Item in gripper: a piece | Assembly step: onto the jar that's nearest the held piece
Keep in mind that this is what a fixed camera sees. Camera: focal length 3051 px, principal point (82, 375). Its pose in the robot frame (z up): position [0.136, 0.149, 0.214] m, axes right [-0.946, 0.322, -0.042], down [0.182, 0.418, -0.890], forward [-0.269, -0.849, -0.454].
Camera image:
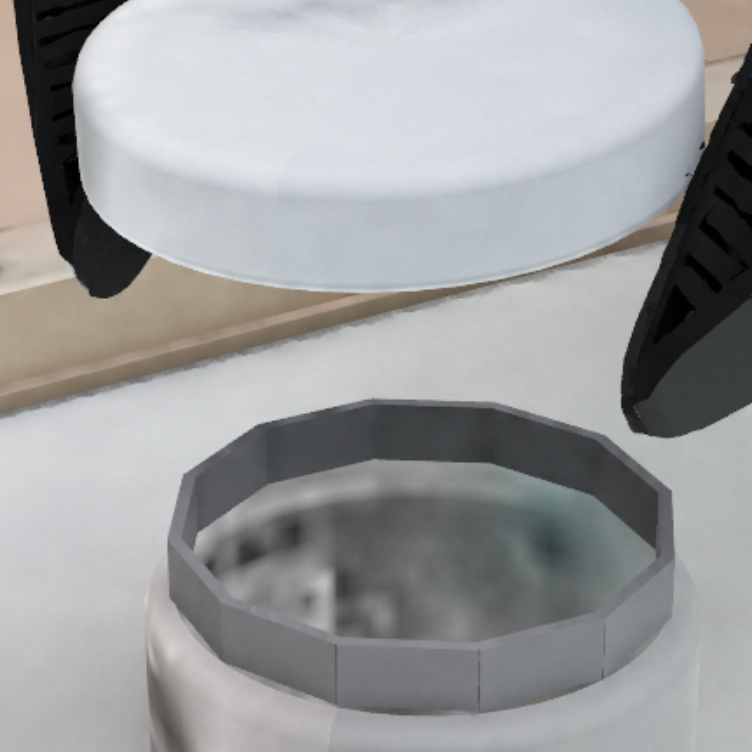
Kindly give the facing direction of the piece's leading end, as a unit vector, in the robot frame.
[-0.06, -0.03, -1.00]

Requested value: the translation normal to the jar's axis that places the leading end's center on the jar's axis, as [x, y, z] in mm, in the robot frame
[-5.4, -3.5, 0.0]

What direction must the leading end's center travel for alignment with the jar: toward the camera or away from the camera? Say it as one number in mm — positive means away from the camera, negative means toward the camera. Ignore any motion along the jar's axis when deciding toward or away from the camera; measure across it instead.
5.5

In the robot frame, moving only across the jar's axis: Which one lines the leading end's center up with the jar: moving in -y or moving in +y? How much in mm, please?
-y, 3.5 mm

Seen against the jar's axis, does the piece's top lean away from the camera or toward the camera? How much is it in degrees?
Toward, 3°

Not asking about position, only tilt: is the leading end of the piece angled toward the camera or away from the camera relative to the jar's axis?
Away

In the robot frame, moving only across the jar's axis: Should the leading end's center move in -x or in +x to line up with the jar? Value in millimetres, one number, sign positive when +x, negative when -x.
-5.4

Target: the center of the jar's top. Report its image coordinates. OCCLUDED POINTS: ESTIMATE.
(421, 514)

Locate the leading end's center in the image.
(388, 145)

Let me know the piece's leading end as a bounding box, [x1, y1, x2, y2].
[81, 21, 705, 293]

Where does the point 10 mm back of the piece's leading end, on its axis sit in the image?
(384, 49)

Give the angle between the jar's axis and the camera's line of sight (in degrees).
60°

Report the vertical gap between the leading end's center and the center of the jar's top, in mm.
43.8 mm

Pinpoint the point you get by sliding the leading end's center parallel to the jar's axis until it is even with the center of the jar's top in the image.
(387, 540)

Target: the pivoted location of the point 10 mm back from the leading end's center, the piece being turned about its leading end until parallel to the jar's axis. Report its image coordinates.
(388, 47)
